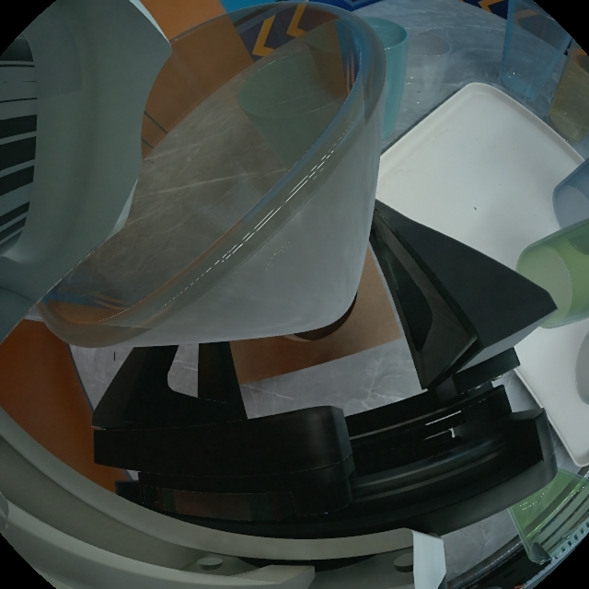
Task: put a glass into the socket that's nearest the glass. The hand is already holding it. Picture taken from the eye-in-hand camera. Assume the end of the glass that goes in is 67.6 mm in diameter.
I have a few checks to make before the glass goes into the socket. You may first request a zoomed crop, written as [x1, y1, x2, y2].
[140, 130, 480, 470]
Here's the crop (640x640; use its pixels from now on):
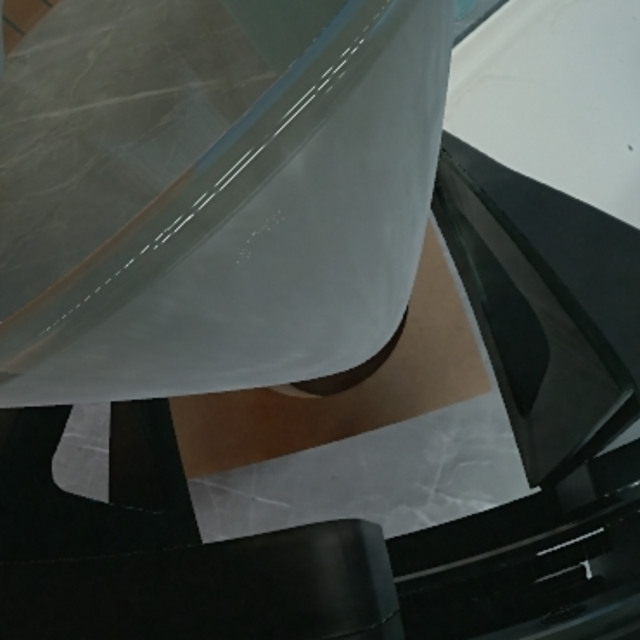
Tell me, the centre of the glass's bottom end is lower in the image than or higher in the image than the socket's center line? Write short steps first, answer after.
Leading end at (320, 286), socket at (309, 298)
Gap along the axis ≈ 6.1 mm
Pushed straight in, it lands at (324, 290)
Its miss has a component of 7.0 px up in the image
Scale that way ≈ 2.8 px/mm
Offset = 7.0 / 2.8 = 2.5 mm
Final answer: Higher
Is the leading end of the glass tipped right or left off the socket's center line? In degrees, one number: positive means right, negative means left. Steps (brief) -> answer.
Leading end at (320, 286)
50 mm back along its center line: (276, 238)
If it were straight, that would be at (274, 242)
The difference has a component of 1.3 px right
At about 3.95 px/mm, that's 1.3 / 3.95 = 0.3 mm
Its tail end leans asin(0.3 / 50) = 0° that way
Final answer: 0
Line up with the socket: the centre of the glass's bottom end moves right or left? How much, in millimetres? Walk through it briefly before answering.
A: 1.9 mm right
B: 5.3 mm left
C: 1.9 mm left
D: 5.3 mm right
Leading end at (320, 286), socket at (309, 298)
Gap along the axis ≈ 6.1 mm
Pushed straight in, it lands at (324, 290)
Its miss has a component of 14.7 px right
Scale that way ≈ 2.79 px/mm
Offset = 14.7 / 2.79 = 5.3 mm
Final answer: B
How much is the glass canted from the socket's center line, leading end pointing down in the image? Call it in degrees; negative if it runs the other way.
1
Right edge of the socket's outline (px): (408, 292)
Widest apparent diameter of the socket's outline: 195 px
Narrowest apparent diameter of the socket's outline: 185 px
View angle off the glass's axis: 19°
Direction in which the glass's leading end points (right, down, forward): [0.27, 0.19, 0.94]
